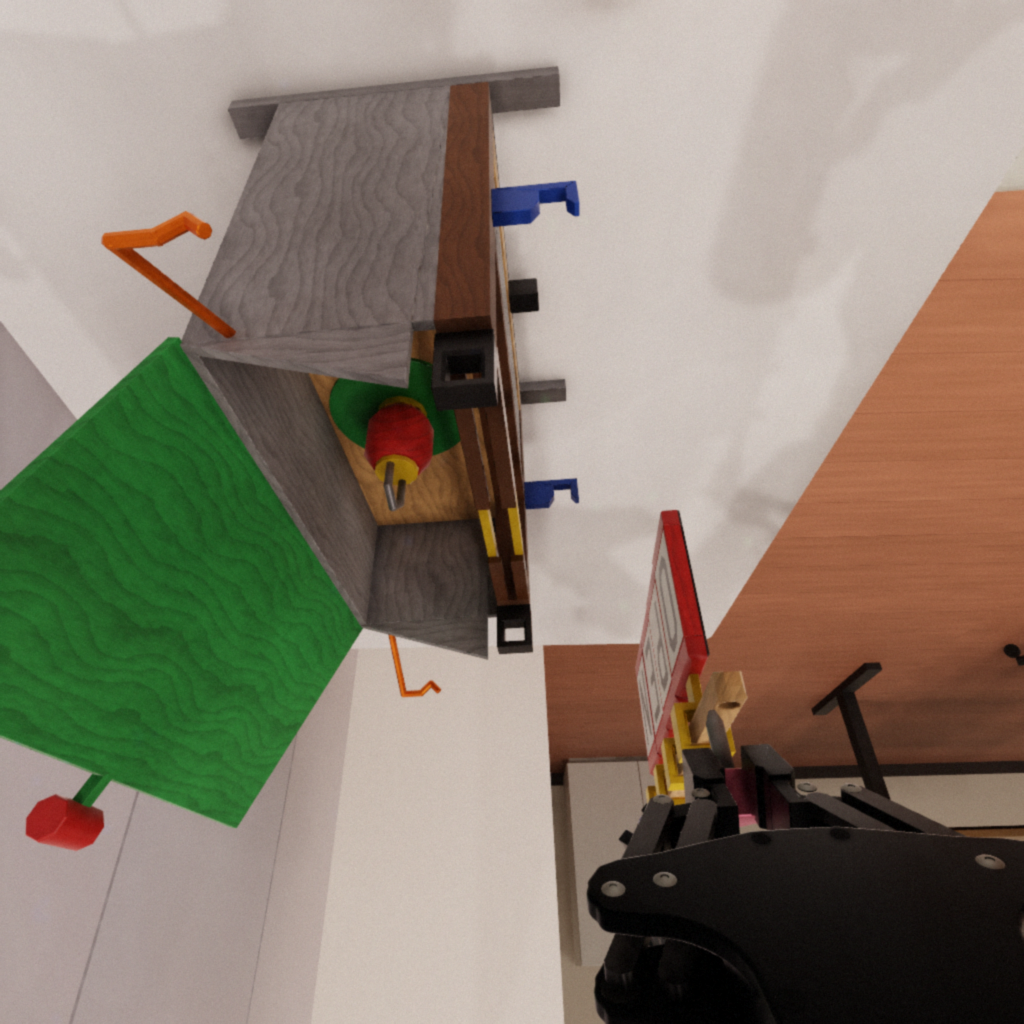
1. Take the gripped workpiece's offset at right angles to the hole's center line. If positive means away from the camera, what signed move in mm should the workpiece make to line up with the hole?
+4.6 mm
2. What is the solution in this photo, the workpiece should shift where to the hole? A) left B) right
B
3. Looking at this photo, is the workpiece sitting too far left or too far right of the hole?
It's sitting too far left.
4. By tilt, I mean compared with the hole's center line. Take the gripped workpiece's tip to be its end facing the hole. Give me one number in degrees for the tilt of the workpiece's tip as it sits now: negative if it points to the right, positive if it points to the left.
+2°
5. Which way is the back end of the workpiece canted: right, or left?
It's canted right.
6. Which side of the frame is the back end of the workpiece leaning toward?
Right
